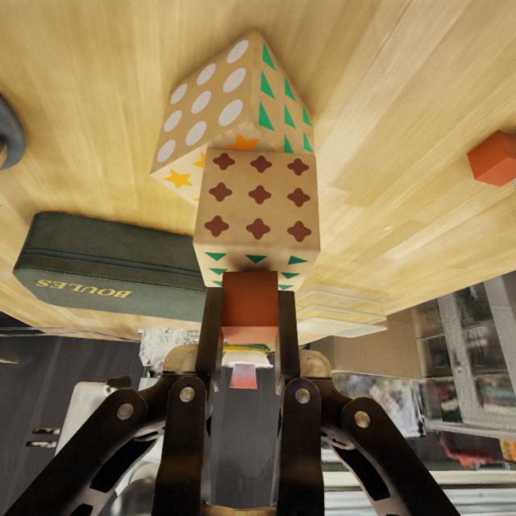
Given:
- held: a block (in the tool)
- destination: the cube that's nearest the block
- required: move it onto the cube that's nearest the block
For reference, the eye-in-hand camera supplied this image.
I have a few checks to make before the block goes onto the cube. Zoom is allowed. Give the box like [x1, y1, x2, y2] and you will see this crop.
[130, 150, 390, 410]
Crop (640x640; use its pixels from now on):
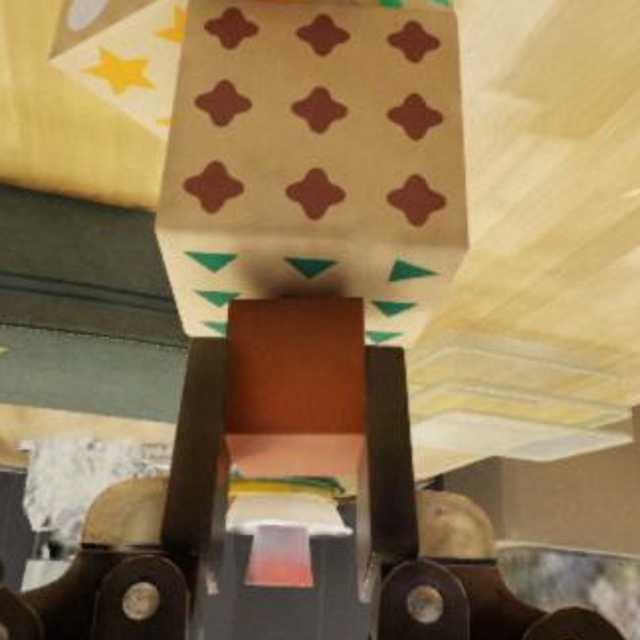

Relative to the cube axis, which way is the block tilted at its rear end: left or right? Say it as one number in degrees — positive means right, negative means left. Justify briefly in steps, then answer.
Leading end at [301, 328]
20 mm back along its center line: [298, 427]
If it were straight, that would be at [296, 430]
The difference has a component of 2.0 px right
At about 5.47 px/mm, that's 2.0 / 5.47 = 0.4 mm
Its rear end leans asin(0.4 / 20) = 1° that way, so its leading end points left
So: 1

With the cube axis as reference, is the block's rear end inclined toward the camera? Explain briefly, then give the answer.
If it were straight, the block would be seen about 70° from end-on
It's seen about 64° from end-on
Its rear end leans 70 - 64 = 6° toward the camera, so its leading end points away from the camera
So: yes

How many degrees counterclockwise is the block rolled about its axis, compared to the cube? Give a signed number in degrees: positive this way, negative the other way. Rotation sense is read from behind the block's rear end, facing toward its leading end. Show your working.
Across its leading end, its midline runs from [239, 329] to [365, 327]
Matched to the cube, that would run from [238, 325] to [364, 331]
So it's rolled about 8° counterclockwise
So: 8

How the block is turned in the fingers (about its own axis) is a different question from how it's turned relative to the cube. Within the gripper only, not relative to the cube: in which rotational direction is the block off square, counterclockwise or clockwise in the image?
Counterclockwise
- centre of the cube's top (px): [305, 302]
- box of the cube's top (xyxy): [152, 233, 470, 351]
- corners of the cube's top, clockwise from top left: [152, 233], [470, 253], [413, 351], [184, 337]
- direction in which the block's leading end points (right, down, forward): [0.02, -0.86, 0.51]
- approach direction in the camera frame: [0.04, -0.91, 0.42]
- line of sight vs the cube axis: 68°
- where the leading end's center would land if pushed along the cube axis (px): [303, 299]
